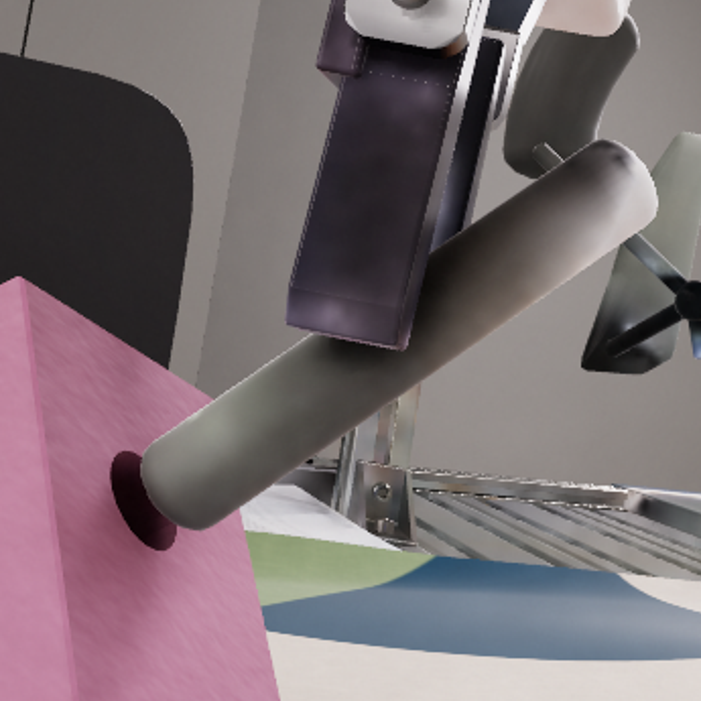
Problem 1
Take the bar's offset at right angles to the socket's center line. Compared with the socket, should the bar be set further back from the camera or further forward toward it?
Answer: Further back
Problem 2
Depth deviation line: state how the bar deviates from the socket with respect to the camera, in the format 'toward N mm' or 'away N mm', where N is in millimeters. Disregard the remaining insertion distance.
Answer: toward 3 mm
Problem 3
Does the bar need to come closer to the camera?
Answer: No.
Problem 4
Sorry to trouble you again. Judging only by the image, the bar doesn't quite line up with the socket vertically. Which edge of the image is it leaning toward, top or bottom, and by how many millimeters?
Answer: Bottom, 1 mm
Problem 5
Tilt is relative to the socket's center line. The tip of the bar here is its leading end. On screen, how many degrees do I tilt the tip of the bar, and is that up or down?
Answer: 9°, up
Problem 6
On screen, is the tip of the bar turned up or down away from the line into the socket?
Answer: down
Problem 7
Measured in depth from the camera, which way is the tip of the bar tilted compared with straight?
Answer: Toward the camera
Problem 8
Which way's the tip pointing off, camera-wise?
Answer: Toward the camera.
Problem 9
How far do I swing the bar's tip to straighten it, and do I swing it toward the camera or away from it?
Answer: 8°, away from the camera
